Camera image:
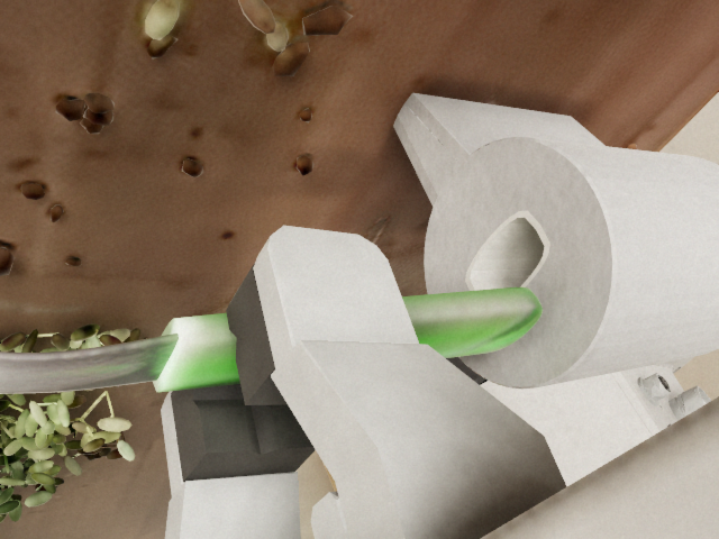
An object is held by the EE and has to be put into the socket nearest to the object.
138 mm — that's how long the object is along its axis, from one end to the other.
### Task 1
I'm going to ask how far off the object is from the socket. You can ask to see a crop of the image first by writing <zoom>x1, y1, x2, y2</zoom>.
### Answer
<zoom>369, 180, 719, 530</zoom>
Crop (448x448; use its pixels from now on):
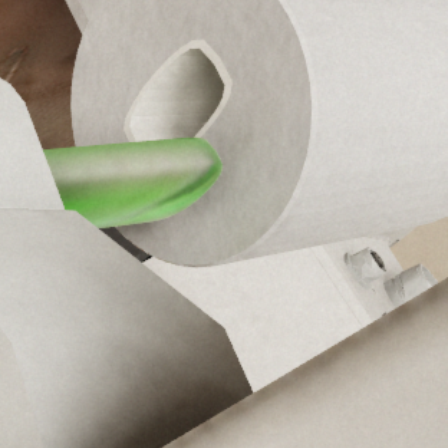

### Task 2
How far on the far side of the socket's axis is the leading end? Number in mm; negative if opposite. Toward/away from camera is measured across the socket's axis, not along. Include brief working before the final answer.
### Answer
Leading end at (203, 176), socket at (174, 107)
Gap along the axis ≈ 2.7 mm
Pushed straight in, it lands at (215, 175)
Its miss has a component of 34.7 px toward the camera
Scale that way ≈ 4.95 px/mm
Offset = 34.7 / 4.95 = 7.0 mm
So: -7.0

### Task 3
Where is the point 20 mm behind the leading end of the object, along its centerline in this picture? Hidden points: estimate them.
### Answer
(105, 185)

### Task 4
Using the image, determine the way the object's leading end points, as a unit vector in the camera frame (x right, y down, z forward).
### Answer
[0.81, -0.02, 0.59]

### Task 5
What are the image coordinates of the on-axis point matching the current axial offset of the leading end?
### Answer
(162, 107)

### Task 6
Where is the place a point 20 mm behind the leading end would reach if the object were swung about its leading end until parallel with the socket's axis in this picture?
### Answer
(105, 187)
